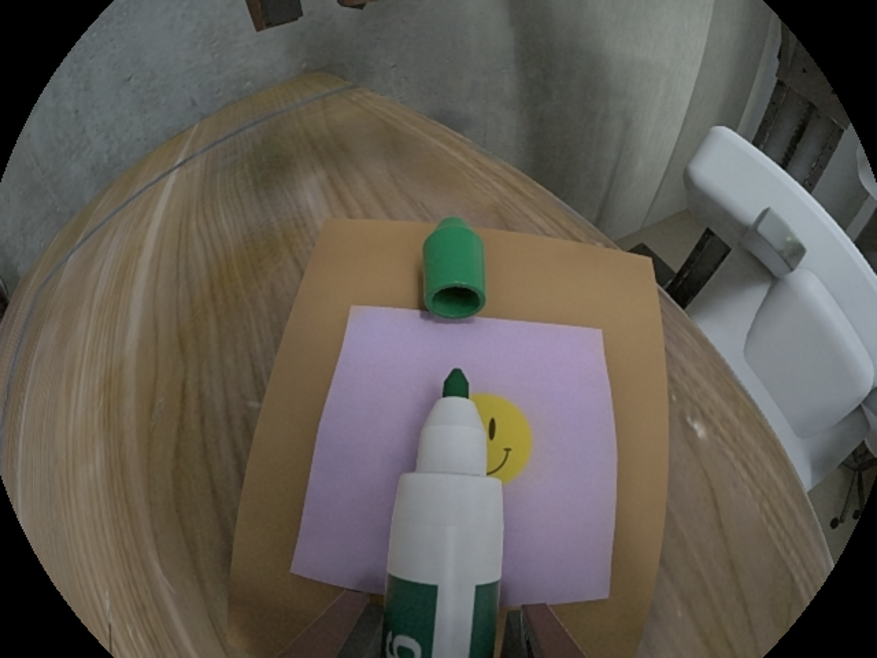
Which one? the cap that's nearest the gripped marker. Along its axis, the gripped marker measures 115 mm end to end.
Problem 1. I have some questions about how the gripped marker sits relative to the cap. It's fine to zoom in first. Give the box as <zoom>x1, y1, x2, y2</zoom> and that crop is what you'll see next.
<zoom>270, 140, 740, 610</zoom>
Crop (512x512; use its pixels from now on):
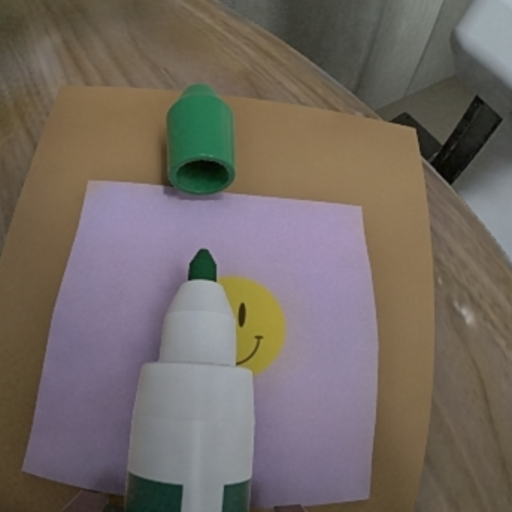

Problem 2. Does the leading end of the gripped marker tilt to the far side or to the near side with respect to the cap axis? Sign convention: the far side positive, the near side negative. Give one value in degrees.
+2.7
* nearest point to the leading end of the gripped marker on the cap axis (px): [204, 268]
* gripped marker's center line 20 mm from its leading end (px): [197, 363]

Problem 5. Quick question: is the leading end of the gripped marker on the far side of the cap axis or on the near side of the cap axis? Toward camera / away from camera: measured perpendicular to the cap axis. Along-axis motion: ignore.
near side
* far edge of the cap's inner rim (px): [202, 192]
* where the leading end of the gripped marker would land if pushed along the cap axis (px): [200, 152]
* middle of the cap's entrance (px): [202, 177]
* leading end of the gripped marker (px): [203, 249]
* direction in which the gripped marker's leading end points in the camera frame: [0.07, -0.83, 0.56]
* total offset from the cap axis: 9.1 mm
